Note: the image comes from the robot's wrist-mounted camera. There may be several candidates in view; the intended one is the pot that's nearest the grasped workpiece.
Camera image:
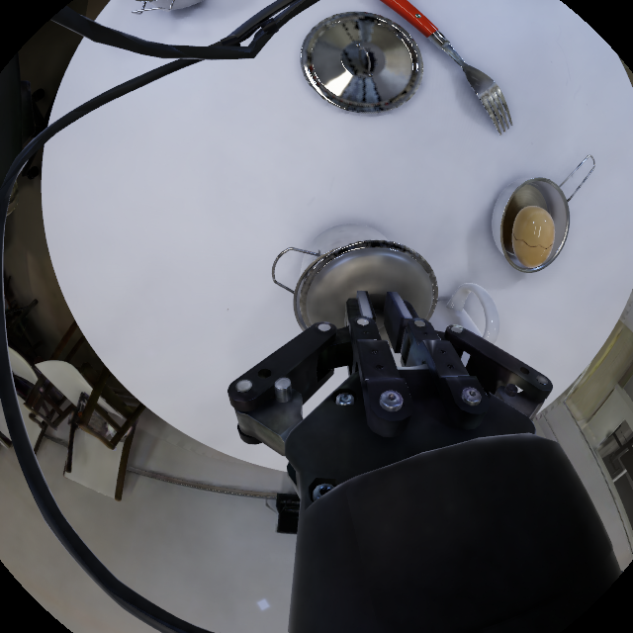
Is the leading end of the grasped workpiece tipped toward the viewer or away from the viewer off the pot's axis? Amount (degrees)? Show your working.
If it were straight, the grasped workpiece would be seen about 32° from end-on
It's seen about 39° from end-on
Its back end leans 39 - 32 = 7° away from the viewer, so its leading end points toward the viewer
Answer: 7° toward

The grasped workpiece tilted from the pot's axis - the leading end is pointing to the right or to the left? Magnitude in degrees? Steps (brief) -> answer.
Leading end at [370, 304]
10 mm back along its center line: [372, 314]
If it were straight, that would be at [372, 312]
The difference has a component of 0.6 px to the left
At about 1.53 px/mm, that's 0.6 / 1.53 = 0.4 mm
Its back end leans asin(0.4 / 10) = 2° that way, so its leading end points to the right
Answer: 2° right

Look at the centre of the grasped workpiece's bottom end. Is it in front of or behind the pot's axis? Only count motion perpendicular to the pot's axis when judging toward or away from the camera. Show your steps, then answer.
Leading end at [370, 304], pot at [357, 305]
Gap along the axis ≈ 13.2 mm
Pushed straight on, it lands at [367, 295]
Its miss has a component of 7.9 px toward the viewer
Scale that way ≈ 1.18 px/mm
Offset = 7.9 / 1.18 = 6.7 mm
Answer: In front
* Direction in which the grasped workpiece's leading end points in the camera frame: [0.03, -0.64, 0.76]
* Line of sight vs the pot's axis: 32°
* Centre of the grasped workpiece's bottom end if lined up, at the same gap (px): [359, 315]
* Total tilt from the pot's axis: 7°
